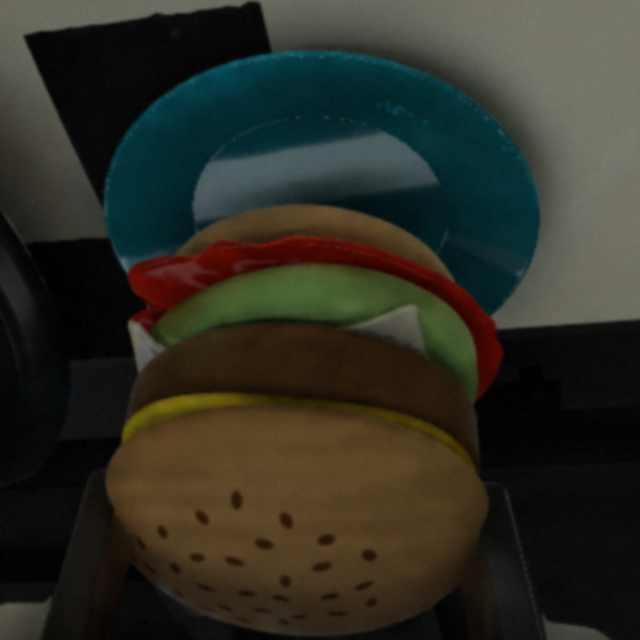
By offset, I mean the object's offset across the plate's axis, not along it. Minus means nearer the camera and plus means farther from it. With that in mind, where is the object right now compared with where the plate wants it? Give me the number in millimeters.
+1 mm
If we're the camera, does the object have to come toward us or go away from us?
toward us
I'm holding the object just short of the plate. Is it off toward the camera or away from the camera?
It's off away from the camera.
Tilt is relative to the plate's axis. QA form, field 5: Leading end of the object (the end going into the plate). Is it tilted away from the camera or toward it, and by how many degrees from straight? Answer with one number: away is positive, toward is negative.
-5°
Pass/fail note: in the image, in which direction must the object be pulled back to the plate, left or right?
Right
